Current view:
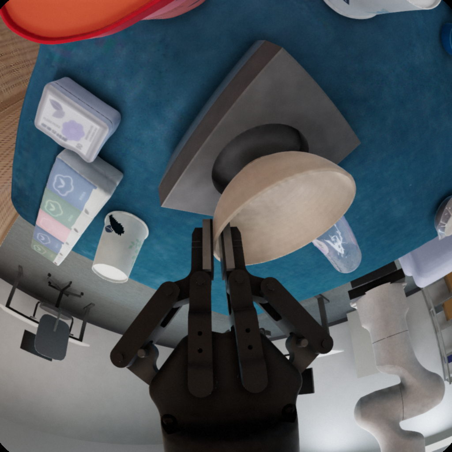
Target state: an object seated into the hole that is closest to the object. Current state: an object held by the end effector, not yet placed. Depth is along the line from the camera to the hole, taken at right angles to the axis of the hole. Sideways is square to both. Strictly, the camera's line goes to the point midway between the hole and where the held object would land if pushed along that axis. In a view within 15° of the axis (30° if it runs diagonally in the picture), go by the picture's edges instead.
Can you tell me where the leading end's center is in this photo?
x=264, y=178

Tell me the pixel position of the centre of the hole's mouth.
x=263, y=166

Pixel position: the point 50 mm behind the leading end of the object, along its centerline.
x=290, y=224

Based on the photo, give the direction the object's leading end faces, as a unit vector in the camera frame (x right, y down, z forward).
[-0.30, -0.81, 0.50]

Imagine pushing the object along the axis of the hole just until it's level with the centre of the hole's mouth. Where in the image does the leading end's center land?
x=263, y=177

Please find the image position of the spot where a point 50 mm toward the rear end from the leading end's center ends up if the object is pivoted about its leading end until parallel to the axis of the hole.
x=289, y=225

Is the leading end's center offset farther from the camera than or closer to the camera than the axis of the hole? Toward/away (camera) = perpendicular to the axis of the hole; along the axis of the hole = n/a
farther
